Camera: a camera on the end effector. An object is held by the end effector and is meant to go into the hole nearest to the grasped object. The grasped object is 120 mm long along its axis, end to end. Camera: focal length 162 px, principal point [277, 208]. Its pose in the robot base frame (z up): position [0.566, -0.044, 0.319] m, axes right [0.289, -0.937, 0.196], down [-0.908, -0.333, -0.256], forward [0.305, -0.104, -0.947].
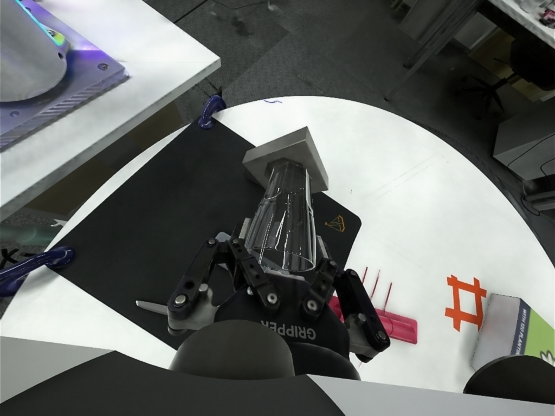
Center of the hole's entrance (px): [285, 175]
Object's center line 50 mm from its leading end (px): [285, 206]
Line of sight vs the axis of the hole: 47 degrees
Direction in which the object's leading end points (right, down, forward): [0.17, -0.83, 0.53]
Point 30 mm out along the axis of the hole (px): [282, 191]
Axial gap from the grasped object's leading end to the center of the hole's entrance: 6.0 mm
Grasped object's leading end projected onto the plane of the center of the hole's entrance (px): [291, 174]
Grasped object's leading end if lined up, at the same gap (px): [285, 178]

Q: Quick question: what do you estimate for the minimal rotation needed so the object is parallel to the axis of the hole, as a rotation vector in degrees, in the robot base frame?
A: [0, 0, 0]

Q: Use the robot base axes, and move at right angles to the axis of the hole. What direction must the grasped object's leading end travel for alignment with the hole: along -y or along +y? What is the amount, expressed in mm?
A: +y, 7.0 mm

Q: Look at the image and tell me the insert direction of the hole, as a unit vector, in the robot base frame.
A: [0.97, 0.07, -0.25]

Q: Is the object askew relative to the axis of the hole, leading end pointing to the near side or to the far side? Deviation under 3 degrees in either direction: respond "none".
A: none
